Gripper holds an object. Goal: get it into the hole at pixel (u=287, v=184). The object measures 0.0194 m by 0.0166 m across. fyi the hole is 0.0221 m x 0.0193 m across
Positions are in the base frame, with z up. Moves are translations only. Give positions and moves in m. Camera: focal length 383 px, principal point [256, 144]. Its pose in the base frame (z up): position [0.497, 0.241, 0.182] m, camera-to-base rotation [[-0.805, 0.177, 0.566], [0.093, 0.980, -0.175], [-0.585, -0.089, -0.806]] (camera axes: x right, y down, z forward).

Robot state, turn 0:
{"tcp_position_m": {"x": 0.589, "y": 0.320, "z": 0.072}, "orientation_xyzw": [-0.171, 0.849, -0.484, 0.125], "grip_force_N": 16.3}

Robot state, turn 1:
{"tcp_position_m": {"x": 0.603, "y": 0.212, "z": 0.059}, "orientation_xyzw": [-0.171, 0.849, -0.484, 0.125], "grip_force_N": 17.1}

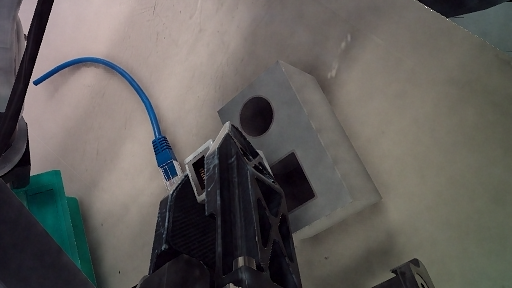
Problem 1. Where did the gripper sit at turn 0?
{"x": 0.589, "y": 0.320, "z": 0.072}
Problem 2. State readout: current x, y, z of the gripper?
{"x": 0.603, "y": 0.212, "z": 0.059}
